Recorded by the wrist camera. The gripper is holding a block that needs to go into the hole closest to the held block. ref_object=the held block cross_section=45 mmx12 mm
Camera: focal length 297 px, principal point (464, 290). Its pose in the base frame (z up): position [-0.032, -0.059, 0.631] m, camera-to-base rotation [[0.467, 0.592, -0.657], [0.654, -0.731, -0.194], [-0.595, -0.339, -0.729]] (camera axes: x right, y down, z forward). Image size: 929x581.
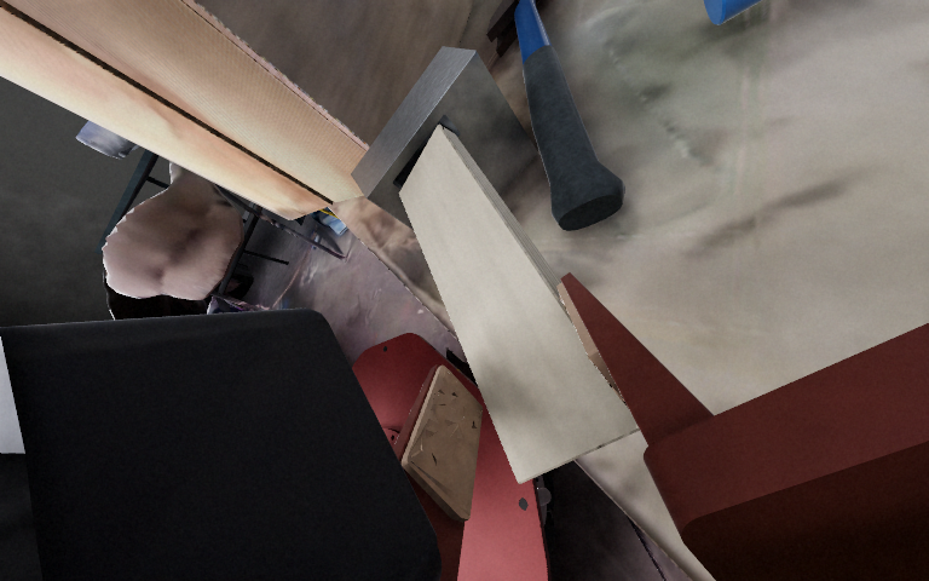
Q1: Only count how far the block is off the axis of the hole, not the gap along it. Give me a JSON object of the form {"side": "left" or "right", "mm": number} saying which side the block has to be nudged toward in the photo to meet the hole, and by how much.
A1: {"side": "right", "mm": 4.6}
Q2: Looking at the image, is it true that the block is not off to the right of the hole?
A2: Yes
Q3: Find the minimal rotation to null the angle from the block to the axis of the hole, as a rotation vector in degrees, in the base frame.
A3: [0, -5, 13]
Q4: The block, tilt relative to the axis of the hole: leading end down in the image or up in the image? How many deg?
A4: up, 12°
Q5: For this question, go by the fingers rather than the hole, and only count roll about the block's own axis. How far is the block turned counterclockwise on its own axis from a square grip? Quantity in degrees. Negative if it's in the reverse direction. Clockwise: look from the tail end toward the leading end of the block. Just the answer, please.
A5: +16
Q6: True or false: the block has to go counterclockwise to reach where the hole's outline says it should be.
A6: False.
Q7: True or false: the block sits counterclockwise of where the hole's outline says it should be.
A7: True.
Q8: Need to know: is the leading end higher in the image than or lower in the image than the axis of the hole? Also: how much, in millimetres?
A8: lower, 0.5 mm
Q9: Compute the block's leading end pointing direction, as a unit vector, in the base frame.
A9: [-0.97, 0.22, 0.08]
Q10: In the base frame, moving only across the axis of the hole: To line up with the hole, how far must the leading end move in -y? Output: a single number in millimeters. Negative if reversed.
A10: -3.8
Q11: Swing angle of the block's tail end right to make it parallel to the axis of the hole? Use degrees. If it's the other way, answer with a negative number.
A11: +6
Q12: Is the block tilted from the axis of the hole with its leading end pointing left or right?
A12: right
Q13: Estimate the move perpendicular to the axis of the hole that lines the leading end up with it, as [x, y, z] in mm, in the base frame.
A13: [0.0, 3.8, -2.7]
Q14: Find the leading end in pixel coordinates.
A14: (425, 165)
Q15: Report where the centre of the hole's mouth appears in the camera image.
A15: (426, 158)
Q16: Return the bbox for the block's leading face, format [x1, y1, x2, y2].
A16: [398, 123, 455, 200]
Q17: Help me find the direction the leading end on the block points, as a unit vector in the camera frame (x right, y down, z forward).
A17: [-0.36, -0.76, 0.54]
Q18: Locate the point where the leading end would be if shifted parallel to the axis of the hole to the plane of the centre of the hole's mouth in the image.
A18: (419, 160)
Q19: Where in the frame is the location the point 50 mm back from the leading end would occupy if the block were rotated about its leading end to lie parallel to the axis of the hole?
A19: (467, 199)
